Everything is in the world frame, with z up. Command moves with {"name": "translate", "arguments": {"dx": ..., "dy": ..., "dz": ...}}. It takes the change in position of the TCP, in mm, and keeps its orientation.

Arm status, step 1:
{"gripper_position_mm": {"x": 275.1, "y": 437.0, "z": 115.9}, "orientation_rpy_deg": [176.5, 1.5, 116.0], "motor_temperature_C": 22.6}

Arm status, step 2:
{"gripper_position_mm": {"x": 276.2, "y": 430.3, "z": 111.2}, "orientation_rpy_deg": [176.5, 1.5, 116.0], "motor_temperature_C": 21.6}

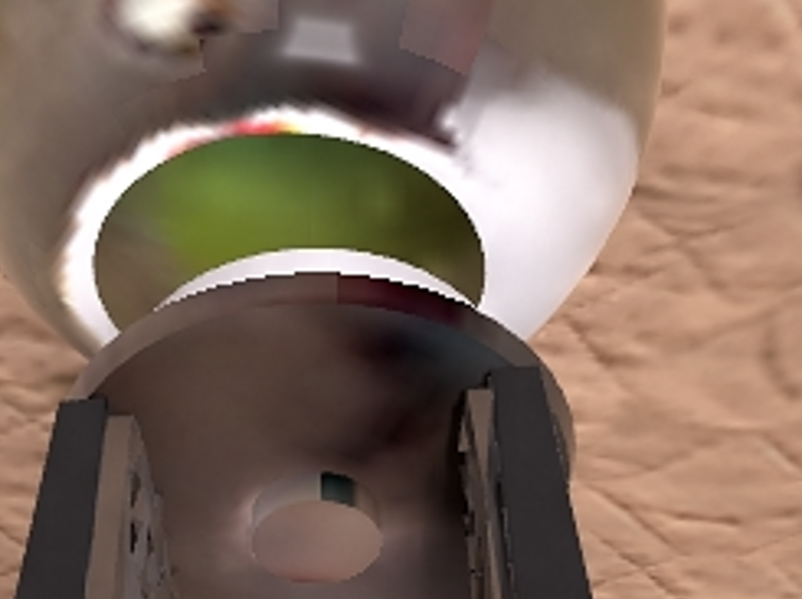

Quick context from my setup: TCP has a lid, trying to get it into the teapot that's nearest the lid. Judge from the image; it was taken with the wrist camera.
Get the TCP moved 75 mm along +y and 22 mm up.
{"name": "translate", "arguments": {"dx": 0.0, "dy": 75.0, "dz": 22.0}}
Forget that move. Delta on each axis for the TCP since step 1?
{"x": 1.1, "y": -6.7, "z": -4.7}
